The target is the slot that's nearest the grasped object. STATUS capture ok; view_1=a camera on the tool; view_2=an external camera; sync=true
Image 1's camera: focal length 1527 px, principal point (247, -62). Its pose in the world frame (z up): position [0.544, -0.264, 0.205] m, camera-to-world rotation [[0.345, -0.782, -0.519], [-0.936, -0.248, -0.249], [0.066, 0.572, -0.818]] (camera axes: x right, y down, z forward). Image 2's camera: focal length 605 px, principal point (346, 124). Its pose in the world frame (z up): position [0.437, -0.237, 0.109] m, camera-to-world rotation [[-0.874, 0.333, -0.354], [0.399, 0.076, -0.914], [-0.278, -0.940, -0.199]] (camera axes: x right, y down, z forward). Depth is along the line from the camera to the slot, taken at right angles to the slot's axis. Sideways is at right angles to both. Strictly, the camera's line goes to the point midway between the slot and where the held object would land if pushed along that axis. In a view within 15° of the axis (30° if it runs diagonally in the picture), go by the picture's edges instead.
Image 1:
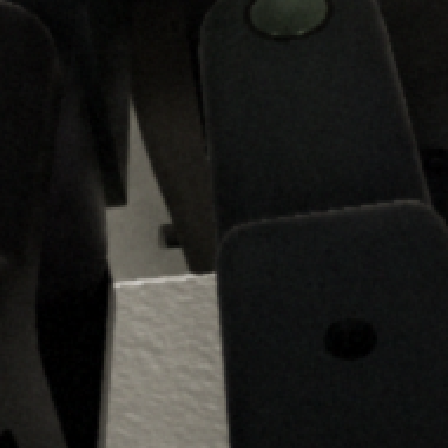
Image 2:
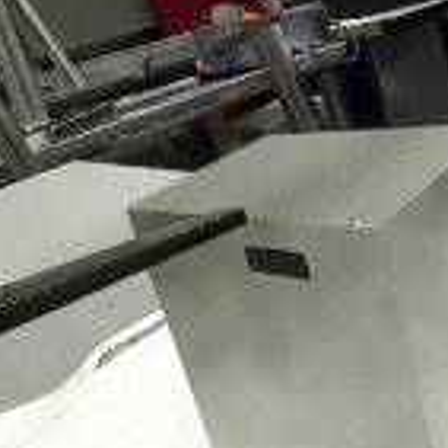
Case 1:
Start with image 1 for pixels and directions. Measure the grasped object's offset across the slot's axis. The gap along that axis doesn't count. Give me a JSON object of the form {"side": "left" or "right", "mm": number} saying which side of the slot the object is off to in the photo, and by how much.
{"side": "right", "mm": 1.1}
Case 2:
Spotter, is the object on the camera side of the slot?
Yes
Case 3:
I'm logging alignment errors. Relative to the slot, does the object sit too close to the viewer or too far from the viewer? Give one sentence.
It sits too close to the viewer.
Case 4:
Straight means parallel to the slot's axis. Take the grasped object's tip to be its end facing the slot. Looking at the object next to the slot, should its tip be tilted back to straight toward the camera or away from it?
Its tip should be tilted back toward the camera.
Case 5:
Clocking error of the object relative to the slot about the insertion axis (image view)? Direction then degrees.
CCW 7.2 deg
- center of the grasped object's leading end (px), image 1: (224, 267)
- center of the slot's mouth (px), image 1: (207, 232)
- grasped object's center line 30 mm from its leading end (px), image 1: (185, 93)
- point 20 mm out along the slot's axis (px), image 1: (180, 104)
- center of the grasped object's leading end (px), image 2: (234, 214)
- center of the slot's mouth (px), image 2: (275, 262)
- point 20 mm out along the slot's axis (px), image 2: (151, 354)
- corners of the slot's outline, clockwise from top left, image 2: (242, 245), (303, 252), (312, 280), (250, 271)
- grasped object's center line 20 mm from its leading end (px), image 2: (87, 273)
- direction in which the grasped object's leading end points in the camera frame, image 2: [0.62, -0.19, 0.76]
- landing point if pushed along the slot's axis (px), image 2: (247, 206)
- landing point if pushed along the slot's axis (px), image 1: (227, 281)
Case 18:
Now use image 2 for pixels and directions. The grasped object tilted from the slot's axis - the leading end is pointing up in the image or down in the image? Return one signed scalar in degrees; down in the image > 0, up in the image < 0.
7.6
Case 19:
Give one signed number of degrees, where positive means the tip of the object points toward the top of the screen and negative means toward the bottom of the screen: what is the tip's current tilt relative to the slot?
-7.6
